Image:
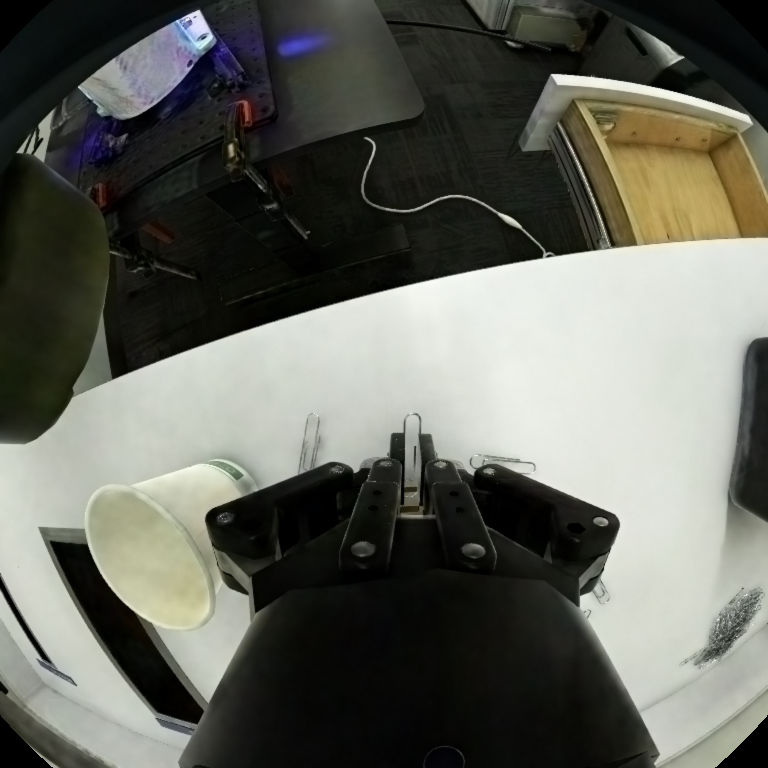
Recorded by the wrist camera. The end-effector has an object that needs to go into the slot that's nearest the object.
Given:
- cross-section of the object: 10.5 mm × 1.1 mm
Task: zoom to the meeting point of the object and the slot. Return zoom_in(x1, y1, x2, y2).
zoom_in(350, 410, 460, 520)
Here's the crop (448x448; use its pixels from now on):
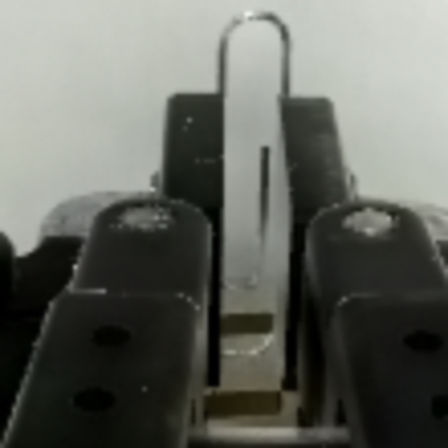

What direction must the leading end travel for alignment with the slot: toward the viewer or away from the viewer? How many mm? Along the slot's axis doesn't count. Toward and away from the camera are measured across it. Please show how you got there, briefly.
Leading end at (242,360), slot at (227,404)
Gap along the axis ≈ 7.2 mm
Pushed straight in, it lands at (244,401)
Its miss has a component of 2.2 px away from the viewer
Scale that way ≈ 4.5 px/mm
Offset = 2.2 / 4.5 = 0.5 mm
=> toward, 0.5 mm

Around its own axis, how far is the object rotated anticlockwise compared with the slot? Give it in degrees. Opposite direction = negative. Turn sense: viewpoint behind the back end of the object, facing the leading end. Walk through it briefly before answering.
Across its leading end, its midline runs from (218,362) to (266,358)
Matched to the slot, that would run from (217,360) to (266,360)
So it's rolled about 10° anticlockwise
=> +10

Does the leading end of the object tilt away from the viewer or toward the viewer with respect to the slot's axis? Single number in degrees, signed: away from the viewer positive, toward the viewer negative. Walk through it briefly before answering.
If it were straight, the object would be seen about 53° from end-on
It's seen about 59° from end-on
Its back end leans 59 - 53 = 6° away from the viewer, so its leading end points toward the viewer
=> -6

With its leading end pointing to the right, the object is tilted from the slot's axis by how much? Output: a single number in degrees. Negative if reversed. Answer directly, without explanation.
-4

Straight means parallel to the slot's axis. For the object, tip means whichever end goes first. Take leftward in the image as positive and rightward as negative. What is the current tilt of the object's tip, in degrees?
4°

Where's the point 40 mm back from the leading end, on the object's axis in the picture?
(249,81)

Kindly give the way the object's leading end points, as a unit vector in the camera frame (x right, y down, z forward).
[0.00, 0.98, 0.21]

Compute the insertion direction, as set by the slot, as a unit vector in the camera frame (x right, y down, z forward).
[0.08, 0.95, 0.31]

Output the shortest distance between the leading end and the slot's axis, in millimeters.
2.4 mm
